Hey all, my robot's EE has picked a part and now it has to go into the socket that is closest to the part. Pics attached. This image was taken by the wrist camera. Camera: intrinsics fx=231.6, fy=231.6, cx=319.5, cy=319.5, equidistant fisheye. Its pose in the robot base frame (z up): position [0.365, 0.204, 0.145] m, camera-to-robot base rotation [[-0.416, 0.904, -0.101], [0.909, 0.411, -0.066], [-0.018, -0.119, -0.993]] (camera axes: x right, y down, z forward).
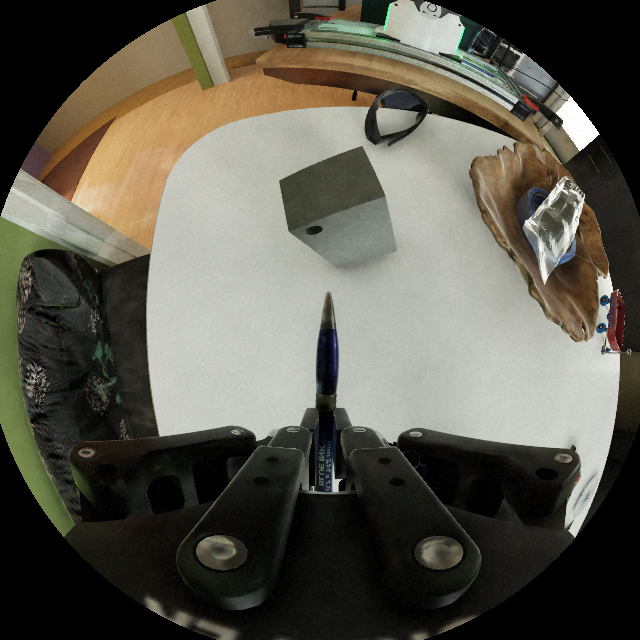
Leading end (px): (328, 291)
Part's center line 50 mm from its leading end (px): (326, 390)
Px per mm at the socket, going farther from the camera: 0.9
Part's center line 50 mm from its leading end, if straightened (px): (349, 388)
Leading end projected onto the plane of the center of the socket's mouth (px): (315, 235)
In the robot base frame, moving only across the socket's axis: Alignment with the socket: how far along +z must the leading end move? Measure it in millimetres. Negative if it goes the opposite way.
6.0
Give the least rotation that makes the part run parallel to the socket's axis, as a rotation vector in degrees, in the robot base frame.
[0, -1, 13]
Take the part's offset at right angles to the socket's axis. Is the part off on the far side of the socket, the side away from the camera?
Yes
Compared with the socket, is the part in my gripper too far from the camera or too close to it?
It's too far from the camera.
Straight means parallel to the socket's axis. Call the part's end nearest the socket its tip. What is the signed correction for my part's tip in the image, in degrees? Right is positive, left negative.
-13°
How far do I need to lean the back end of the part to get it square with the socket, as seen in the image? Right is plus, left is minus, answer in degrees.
13°
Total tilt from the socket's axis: 13°
